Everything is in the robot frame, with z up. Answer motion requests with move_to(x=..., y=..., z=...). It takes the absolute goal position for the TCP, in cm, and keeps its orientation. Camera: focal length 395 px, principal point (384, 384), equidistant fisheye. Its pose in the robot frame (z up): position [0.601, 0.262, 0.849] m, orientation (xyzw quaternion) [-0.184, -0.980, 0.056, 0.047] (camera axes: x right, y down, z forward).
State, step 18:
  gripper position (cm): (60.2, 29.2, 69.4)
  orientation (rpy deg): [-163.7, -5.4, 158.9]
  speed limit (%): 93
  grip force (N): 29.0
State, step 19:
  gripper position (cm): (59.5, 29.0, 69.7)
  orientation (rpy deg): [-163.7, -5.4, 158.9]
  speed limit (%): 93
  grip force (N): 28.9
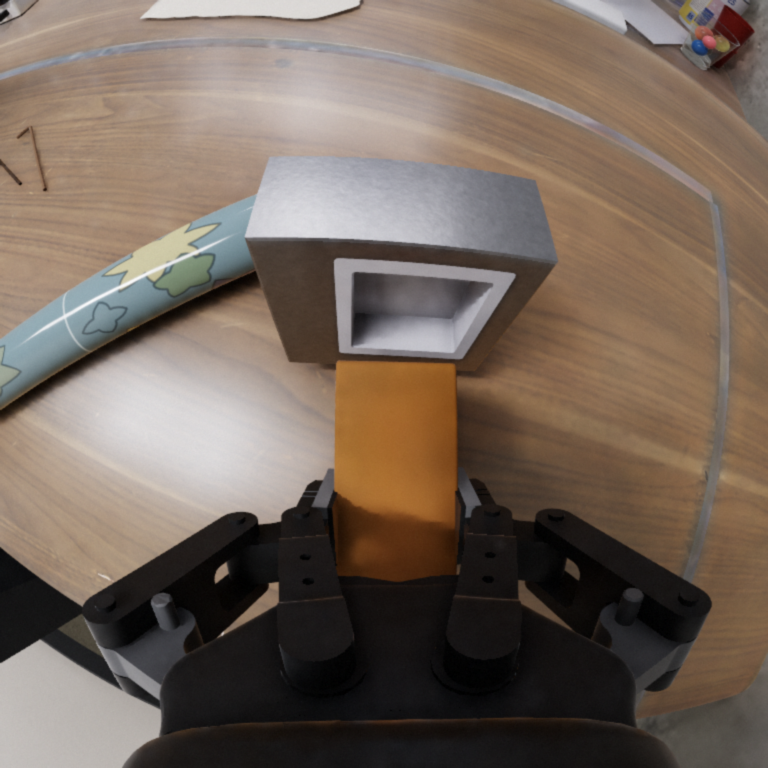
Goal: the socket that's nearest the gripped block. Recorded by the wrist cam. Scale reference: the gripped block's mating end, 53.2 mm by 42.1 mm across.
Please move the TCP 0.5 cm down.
move_to(x=59.5, y=29.0, z=69.2)
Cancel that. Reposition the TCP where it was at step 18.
move_to(x=60.2, y=29.2, z=69.4)
